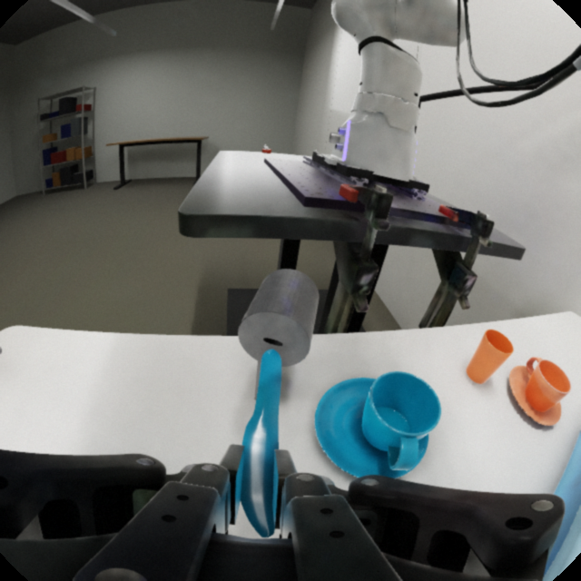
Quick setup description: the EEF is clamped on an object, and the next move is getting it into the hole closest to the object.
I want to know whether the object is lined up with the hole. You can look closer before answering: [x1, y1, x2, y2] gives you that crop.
[210, 300, 320, 410]
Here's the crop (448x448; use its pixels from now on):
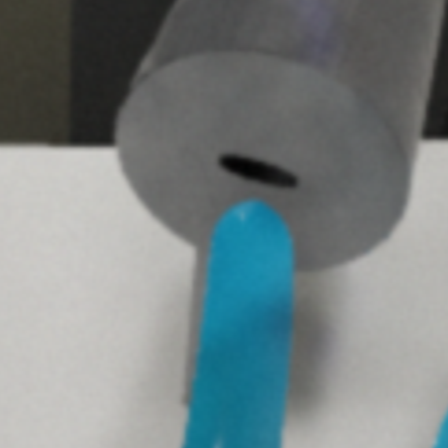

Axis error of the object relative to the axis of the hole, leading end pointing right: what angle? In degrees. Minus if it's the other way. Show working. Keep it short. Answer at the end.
Leading end at (255, 205)
30 mm back along its center line: (239, 368)
If it were straight, that would be at (201, 362)
The difference has a component of 37.7 px right
At about 7.83 px/mm, that's 37.7 / 7.83 = 4.8 mm
Its rear end leans asin(4.8 / 30) = 9° that way, so its leading end points left
Final answer: -9

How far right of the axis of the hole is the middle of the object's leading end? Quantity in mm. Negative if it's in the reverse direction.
1.3

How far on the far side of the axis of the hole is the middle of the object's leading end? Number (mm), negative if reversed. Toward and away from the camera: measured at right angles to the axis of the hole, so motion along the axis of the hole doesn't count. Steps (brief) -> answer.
Leading end at (255, 205), hole at (258, 171)
Gap along the axis ≈ 11.2 mm
Pushed straight in, it lands at (272, 156)
Its miss has a component of 19.3 px towards the camera
Scale that way ≈ 4.53 px/mm
Offset = 19.3 / 4.53 = 4.3 mm
Final answer: -4.3
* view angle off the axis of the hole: 45°
